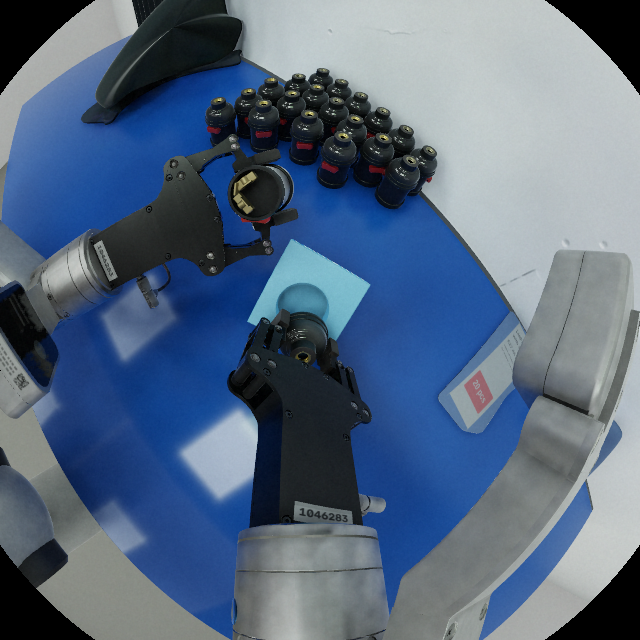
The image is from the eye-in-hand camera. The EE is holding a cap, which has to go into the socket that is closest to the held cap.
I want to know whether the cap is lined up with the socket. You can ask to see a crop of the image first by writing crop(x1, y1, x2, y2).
crop(220, 240, 370, 390)
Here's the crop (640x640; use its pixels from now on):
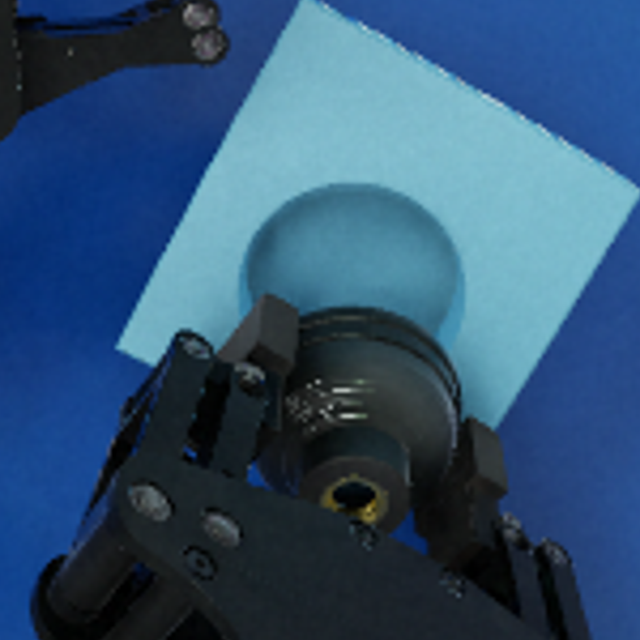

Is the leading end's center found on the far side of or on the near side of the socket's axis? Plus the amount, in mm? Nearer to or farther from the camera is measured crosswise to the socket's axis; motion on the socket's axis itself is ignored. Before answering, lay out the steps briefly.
Leading end at (351, 398), socket at (351, 295)
Gap along the axis ≈ 5.1 mm
Pushed straight in, it lands at (351, 389)
Its miss has a component of 93.4 px to the far side
Scale that way ≈ 5.01 px/mm
Offset = 93.4 / 5.01 = 18.6 mm
Final answer: 18.6 mm to the far side

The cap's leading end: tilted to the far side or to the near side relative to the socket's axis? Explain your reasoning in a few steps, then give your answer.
If it were straight, the cap would be seen about 20° from end-on
It's seen about 34° from end-on
Its back end leans 34 - 20 = 14° to the far side, so its leading end points to the near side
Final answer: near side

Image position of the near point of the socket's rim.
(353, 181)

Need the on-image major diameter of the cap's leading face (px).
217

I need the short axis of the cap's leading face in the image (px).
179

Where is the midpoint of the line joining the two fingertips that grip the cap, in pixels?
(359, 409)

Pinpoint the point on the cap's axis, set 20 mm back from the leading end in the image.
(352, 462)

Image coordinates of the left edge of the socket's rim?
(237, 294)

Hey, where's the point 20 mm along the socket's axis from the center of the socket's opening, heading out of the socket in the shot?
(351, 324)

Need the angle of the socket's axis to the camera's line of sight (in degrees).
15

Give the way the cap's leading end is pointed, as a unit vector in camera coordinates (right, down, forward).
[-0.06, -0.52, 0.85]

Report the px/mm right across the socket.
5.3

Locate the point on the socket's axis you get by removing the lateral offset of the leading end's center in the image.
(351, 302)
